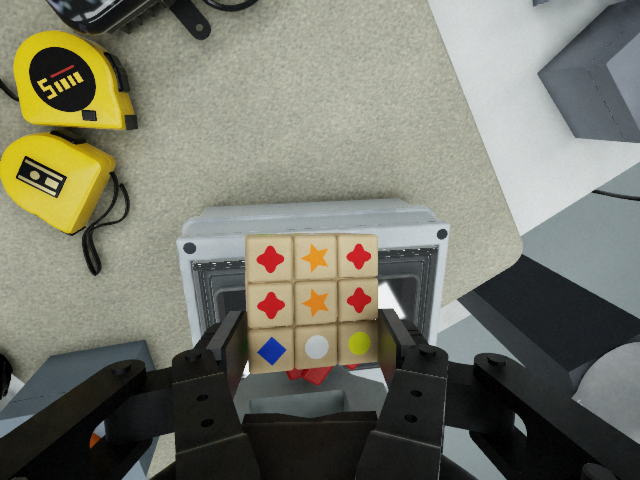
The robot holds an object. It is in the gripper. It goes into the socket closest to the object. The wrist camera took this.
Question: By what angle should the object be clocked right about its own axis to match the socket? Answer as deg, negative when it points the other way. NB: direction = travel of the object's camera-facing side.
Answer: -5
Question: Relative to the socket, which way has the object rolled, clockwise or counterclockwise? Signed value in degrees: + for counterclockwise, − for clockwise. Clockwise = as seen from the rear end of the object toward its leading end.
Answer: 5
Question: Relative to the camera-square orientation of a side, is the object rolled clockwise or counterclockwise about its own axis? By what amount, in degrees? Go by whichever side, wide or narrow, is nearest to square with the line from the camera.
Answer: Counterclockwise, 10°
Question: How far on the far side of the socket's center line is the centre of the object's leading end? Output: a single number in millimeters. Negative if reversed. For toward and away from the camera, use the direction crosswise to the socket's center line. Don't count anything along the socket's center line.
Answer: 6.4
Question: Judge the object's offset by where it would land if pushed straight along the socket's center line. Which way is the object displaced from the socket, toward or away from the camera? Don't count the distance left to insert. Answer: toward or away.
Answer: away
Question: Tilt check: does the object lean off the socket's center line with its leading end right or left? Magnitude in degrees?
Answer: Left, 1°
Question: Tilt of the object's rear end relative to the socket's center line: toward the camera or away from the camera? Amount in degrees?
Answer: Away, 18°
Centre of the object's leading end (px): (305, 347)
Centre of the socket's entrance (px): (302, 435)
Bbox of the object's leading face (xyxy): [246, 327, 379, 376]
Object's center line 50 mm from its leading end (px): (303, 242)
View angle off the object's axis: 71°
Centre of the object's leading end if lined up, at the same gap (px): (299, 356)
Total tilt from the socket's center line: 18°
